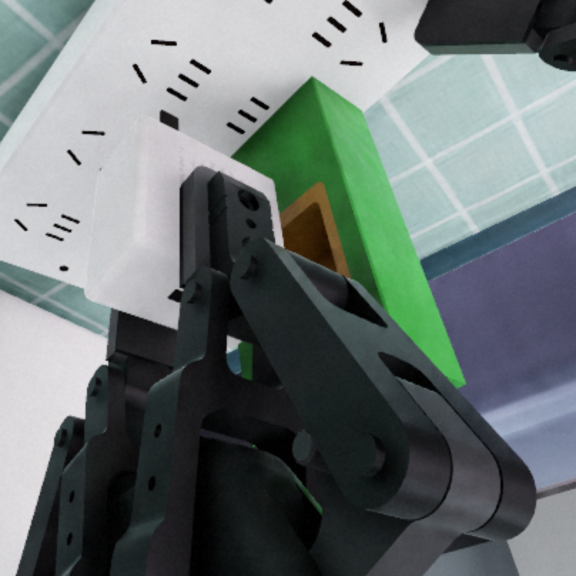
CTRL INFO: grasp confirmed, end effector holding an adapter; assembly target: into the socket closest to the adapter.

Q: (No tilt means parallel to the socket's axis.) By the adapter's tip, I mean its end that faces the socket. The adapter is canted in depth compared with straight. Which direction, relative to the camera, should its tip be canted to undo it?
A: Away from the camera
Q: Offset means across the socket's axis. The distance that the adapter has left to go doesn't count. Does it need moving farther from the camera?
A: No.
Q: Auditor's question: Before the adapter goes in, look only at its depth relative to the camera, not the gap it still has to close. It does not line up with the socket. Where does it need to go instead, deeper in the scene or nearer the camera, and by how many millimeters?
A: Nearer the camera, 17.8 mm
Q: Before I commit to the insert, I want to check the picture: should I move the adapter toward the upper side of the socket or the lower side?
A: Move it toward the lower side in the picture.
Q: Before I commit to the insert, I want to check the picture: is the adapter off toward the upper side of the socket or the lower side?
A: It's off toward the upper side in the picture.
